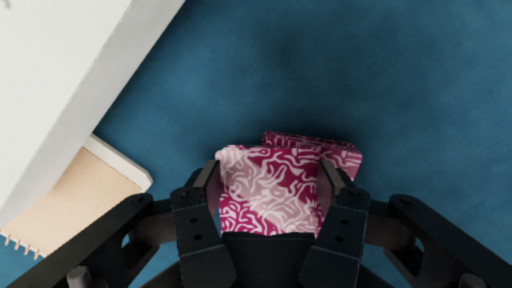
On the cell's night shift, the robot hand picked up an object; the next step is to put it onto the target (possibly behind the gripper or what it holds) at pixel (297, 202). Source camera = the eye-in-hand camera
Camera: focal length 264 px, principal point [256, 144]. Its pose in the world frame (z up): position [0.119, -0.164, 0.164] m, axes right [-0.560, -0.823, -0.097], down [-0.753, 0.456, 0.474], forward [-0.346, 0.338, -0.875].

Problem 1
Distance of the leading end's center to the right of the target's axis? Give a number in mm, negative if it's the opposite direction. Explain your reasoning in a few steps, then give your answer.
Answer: Leading end at [270, 214], target at [297, 202]
Gap along the axis ≈ 12.8 mm
Pushed straight on, it lands at [271, 200]
Its miss has a component of 26.3 px to the left
Scale that way ≈ 1.52 px/mm
Offset = 26.3 / 1.52 = 17.3 mm
Final answer: -17.3
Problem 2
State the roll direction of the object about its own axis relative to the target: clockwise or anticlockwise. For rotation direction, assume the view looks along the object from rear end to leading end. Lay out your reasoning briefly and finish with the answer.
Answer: Across its leading end, its midline runs from [224, 212] to [317, 215]
Matched to the target, that would run from [224, 205] to [316, 222]
So it's rolled about 10° anticlockwise
Final answer: Anticlockwise
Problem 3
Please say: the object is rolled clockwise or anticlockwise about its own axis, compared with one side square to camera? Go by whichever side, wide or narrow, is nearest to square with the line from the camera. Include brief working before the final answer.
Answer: Across its leading end, its midline runs from [224, 212] to [317, 215]
Square to the camera, that would run from [224, 213] to [317, 214]
So it's rolled about 2° clockwise
Final answer: Clockwise
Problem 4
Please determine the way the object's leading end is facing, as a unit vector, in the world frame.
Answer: [-0.20, 0.19, -0.96]
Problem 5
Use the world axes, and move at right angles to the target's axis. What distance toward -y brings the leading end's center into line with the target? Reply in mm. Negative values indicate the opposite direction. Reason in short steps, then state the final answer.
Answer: Move to the right ≈ 17.3 mm, along [-0.52, -0.85, 0.00]
Move away from the viewer ≈ 0.8 mm, along [-0.85, 0.52, 0.00]
y: 17.3 × -0.85 + 0.8 × 0.52 = -14.3 mm
Final answer: +14.3
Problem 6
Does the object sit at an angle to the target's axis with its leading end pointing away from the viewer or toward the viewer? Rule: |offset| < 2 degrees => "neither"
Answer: Away
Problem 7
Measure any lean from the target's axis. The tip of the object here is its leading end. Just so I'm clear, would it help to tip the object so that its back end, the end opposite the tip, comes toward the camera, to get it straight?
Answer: No
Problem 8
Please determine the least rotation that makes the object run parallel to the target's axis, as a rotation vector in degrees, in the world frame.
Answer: [-11, -11, 0]
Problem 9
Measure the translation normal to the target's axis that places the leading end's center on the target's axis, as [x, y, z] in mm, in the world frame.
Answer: [-9.7, -14.3, 0.0]
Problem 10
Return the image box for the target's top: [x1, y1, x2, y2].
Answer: [245, 135, 364, 254]
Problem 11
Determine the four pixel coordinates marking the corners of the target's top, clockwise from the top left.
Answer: [266, 135], [364, 154], [322, 254], [245, 239]
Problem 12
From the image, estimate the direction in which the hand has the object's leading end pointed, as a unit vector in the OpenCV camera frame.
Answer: [0.05, -0.22, 0.97]
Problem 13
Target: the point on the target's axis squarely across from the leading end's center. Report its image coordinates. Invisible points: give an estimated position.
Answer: [298, 215]
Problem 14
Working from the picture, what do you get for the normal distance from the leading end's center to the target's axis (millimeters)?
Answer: 17.3 mm
